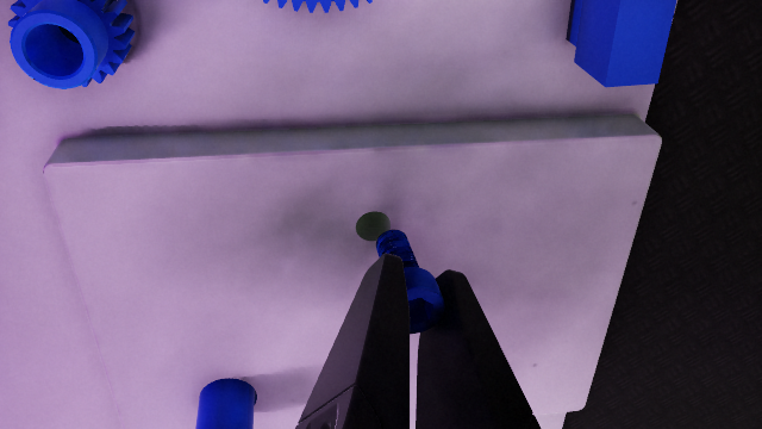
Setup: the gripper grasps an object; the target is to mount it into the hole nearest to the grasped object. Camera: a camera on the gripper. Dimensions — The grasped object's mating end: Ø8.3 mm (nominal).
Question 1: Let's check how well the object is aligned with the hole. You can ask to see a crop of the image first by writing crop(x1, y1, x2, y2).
crop(300, 170, 470, 340)
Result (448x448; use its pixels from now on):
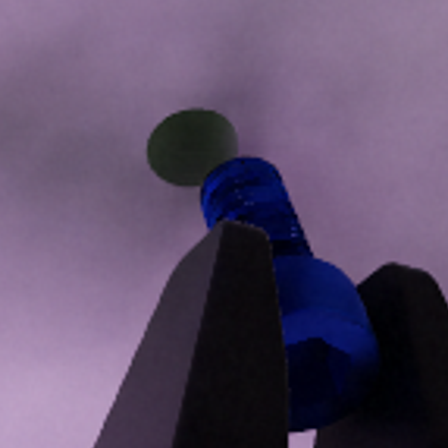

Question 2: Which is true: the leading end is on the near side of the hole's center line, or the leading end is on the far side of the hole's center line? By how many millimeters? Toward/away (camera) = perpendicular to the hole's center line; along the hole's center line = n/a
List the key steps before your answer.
Leading end at (240, 189), hole at (193, 148)
Gap along the axis ≈ 5.1 mm
Pushed straight in, it lands at (232, 160)
Its miss has a component of 20.4 px to the far side
Scale that way ≈ 8.32 px/mm
Offset = 20.4 / 8.32 = 2.5 mm
Answer: far side, 2.5 mm

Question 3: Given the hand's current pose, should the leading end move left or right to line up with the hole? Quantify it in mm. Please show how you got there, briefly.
Leading end at (240, 189), hole at (193, 148)
Gap along the axis ≈ 5.1 mm
Pushed straight in, it lands at (232, 160)
Its miss has a component of 35.3 px right
Scale that way ≈ 10.11 px/mm
Offset = 35.3 / 10.11 = 3.5 mm
Answer: left, 3.5 mm

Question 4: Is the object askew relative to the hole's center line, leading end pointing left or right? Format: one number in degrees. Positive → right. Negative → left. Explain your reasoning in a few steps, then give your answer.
Leading end at (240, 189)
20 mm back along its center line: (281, 315)
If it were straight, that would be at (276, 323)
The difference has a component of 6.5 px right
At about 11.56 px/mm, that's 6.5 / 11.56 = 0.6 mm
Its rear end leans asin(0.6 / 20) = 2° that way, so its leading end points left
Answer: -2

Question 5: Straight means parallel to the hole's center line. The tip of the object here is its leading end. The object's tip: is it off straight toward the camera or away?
Away, by 2°.

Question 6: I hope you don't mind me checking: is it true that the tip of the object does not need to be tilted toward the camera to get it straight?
No

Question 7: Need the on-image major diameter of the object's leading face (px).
86 px

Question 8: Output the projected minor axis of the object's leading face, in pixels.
70 px

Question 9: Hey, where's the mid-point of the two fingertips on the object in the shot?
(282, 265)

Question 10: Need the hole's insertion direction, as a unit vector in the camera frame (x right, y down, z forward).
[-0.14, -0.54, 0.83]

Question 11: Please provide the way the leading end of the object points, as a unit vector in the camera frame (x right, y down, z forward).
[-0.16, -0.50, 0.85]
